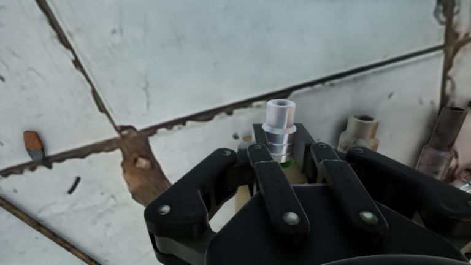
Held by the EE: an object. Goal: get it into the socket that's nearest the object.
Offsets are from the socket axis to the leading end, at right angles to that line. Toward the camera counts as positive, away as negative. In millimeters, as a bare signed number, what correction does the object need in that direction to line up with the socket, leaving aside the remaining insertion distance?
2.8
